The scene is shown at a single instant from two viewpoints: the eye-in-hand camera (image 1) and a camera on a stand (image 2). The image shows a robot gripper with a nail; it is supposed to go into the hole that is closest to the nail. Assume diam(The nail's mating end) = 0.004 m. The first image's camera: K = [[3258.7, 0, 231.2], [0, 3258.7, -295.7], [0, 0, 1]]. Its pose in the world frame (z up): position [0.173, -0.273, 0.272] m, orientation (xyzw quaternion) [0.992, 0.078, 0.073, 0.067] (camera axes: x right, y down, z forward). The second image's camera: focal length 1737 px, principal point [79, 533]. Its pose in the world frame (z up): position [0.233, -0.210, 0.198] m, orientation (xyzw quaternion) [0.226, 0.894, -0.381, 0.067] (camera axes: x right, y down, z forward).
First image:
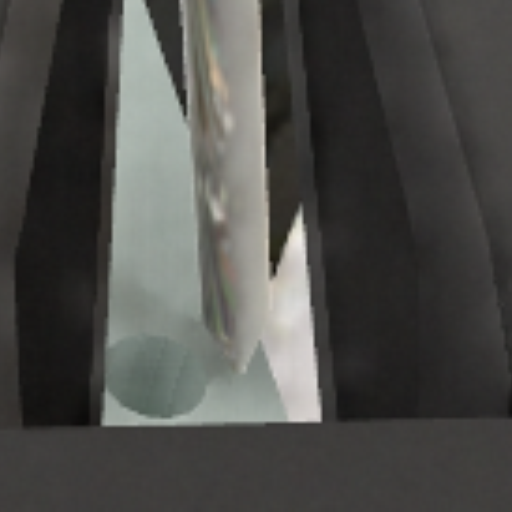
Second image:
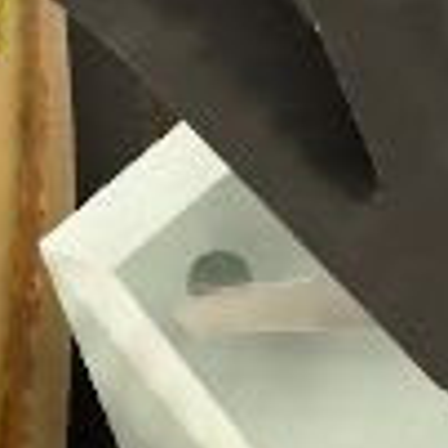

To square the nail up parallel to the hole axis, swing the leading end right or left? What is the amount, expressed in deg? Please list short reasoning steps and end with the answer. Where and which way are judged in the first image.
Leading end at [238, 369]
20 mm back along its center line: [226, 120]
If it were straight, that would be at [317, 121]
The difference has a component of 88.0 px left
At about 18.82 px/mm, that's 88.0 / 18.82 = 4.7 mm
Its back end leans asin(4.7 / 20) = 14° that way, so its leading end points right
So: 14 deg left
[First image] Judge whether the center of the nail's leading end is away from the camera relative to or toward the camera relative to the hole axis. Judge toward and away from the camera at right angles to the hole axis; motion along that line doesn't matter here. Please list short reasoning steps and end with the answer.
The first image: leading end at [238, 369], hole at [154, 375]
The second image: leading end at [178, 313], hole at [219, 283]
Let g be the gap along the axis, d the offset away from the first image's camera, and s the offset to the right in the first image
s ≈ 4.4 mm
In the first image it looks 1.7 mm out along the axis: 0.67 g + 0.74 d - 0.01 s = 1.7
In the second image it looks 3.7 mm across the axis (down is positive): 0.89 d + 0.46 s = 3.7
Solving: g = 0.5 mm, d = 1.9 mm
So: away
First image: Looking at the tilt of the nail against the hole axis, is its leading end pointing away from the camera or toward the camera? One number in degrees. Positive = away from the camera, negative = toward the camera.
4
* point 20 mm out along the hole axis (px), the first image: [228, 127]
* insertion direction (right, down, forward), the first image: [-0.21, 0.78, 0.59]
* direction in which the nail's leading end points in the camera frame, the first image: [0.03, 0.79, 0.62]
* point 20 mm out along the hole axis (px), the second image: [278, 300]
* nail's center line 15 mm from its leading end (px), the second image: [253, 308]
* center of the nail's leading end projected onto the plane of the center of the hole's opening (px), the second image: [176, 313]
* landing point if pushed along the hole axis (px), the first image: [236, 376]
